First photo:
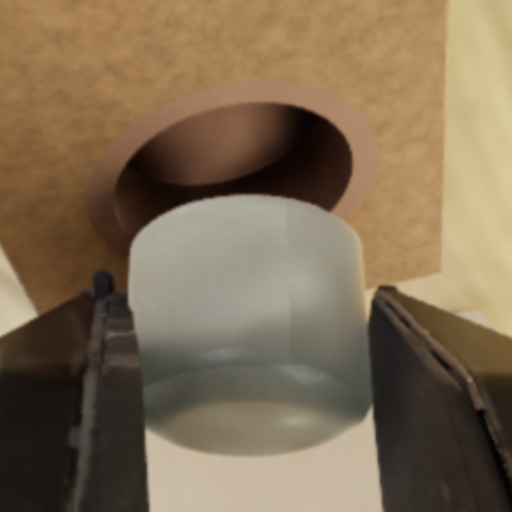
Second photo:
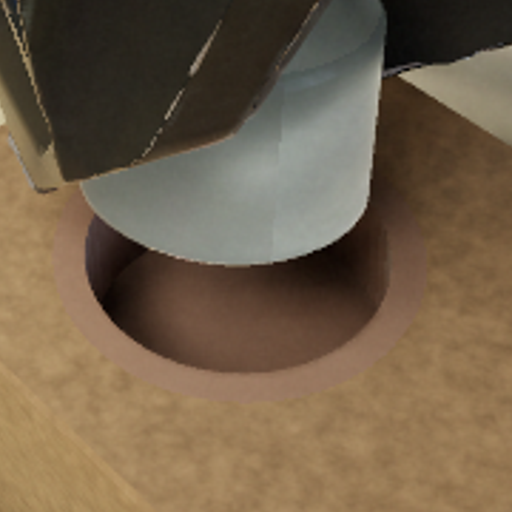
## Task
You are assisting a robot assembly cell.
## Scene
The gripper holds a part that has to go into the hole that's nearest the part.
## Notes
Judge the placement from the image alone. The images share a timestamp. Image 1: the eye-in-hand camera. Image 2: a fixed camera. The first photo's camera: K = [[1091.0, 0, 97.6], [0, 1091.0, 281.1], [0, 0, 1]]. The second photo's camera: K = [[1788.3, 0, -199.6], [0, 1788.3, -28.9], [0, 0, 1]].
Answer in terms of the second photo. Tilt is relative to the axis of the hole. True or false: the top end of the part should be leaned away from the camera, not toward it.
False

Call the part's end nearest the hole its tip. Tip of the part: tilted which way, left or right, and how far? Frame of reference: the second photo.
4.1° to the left

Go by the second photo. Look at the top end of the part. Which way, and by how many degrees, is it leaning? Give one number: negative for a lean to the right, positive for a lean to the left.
-4.1°

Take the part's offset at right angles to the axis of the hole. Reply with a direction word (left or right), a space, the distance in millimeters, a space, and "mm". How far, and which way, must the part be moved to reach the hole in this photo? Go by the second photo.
right 0.9 mm

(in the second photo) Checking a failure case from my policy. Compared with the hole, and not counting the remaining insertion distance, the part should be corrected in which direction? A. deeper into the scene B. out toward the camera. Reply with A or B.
B

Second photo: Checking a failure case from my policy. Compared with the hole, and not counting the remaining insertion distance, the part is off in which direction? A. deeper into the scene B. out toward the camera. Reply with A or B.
A

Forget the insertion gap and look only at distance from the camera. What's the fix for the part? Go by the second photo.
Move it toward the camera.
